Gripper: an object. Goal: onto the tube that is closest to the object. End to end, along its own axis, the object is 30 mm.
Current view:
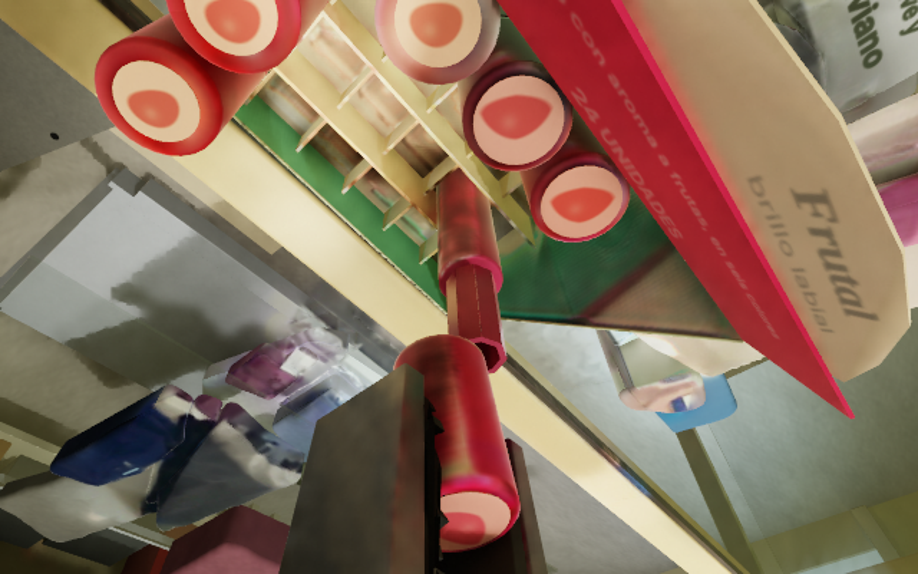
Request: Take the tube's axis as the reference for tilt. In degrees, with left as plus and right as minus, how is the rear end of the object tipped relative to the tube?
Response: -5°

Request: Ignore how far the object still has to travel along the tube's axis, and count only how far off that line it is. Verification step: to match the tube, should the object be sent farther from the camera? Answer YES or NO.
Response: YES

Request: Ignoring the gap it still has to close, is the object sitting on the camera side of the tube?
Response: Yes

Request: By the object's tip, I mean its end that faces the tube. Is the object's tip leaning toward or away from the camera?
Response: It's leaning away from the camera.

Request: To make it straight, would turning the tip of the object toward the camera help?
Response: Yes

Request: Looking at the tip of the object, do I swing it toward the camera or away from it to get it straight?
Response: Toward

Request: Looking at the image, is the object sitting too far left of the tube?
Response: Yes

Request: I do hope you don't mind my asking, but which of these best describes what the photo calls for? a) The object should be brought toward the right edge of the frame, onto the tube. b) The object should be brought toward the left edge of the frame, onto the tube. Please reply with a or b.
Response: a

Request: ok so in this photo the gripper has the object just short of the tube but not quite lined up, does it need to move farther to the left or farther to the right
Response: farther to the right
